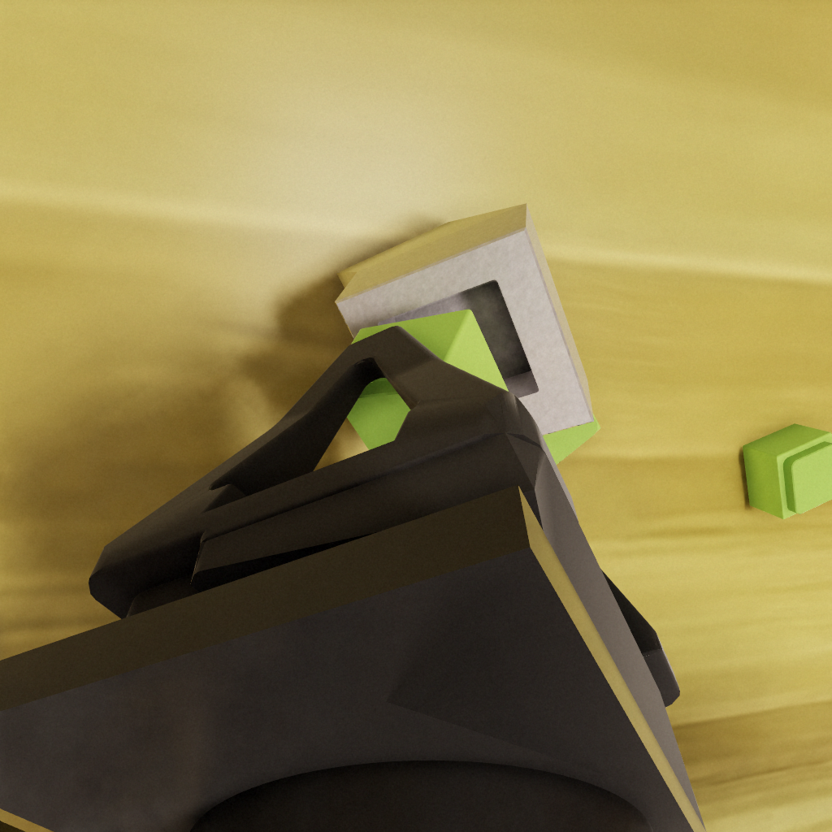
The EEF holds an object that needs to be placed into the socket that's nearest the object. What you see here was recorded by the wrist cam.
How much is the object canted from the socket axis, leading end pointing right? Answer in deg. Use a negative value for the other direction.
8
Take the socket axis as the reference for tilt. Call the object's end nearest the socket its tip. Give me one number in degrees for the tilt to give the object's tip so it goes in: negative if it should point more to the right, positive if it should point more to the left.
+8°
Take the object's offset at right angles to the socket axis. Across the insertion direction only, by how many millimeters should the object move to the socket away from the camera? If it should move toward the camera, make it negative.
+0.8 mm
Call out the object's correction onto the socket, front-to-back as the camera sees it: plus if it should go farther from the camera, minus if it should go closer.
+0.8 mm
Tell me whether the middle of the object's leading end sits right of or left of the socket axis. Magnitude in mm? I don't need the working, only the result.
4.5 mm left
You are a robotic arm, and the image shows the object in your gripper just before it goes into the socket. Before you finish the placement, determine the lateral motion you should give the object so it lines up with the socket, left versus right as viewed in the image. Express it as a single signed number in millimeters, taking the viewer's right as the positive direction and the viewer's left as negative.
+4.5 mm
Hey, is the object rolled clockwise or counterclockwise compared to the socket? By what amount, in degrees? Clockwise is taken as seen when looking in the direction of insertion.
2° clockwise
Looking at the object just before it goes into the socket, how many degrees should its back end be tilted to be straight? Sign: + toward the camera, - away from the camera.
+18°
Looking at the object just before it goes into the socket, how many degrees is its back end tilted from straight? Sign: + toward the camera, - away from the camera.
-18°
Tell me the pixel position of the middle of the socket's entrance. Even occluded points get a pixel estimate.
(458, 357)
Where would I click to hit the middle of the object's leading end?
(438, 368)
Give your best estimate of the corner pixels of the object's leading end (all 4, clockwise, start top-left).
(359, 328), (471, 307), (517, 408), (412, 417)
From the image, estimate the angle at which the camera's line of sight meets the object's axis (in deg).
46
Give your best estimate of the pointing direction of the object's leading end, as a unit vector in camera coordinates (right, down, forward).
[0.34, -0.70, 0.63]
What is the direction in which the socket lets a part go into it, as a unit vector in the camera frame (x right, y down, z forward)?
[0.16, -0.51, 0.85]
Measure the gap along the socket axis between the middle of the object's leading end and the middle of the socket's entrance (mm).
10.7
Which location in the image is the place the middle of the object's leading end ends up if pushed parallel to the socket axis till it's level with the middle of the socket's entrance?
(443, 350)
